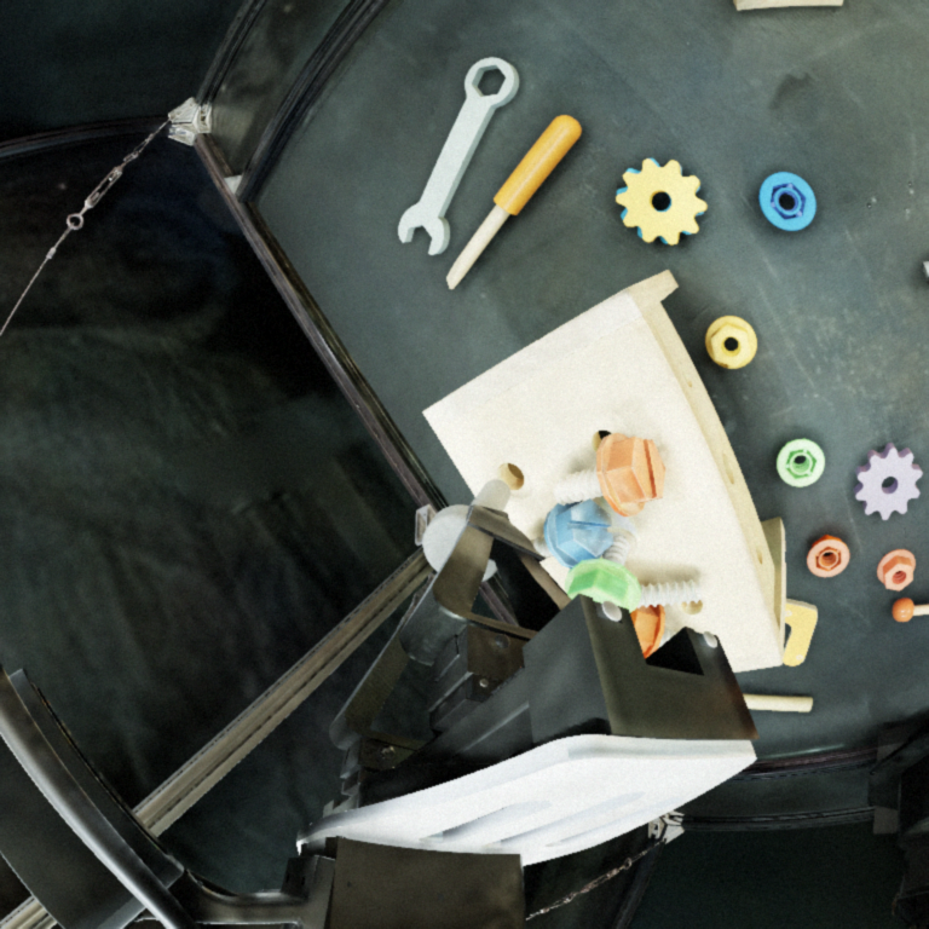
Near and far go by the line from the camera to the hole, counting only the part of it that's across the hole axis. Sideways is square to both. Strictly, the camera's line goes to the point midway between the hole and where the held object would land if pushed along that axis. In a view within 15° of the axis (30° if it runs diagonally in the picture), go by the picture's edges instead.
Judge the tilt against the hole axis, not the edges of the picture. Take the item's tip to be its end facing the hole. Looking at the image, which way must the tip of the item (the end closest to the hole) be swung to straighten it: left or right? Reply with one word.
right
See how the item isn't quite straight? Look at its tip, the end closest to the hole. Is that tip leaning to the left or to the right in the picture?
Left
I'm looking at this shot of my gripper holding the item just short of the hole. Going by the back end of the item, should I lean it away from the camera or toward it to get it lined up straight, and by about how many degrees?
Away from the camera, 13°
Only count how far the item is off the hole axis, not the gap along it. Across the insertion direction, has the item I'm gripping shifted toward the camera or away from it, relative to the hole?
It has shifted away from the camera.
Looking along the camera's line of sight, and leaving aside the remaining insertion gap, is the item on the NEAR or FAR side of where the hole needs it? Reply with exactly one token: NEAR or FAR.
FAR
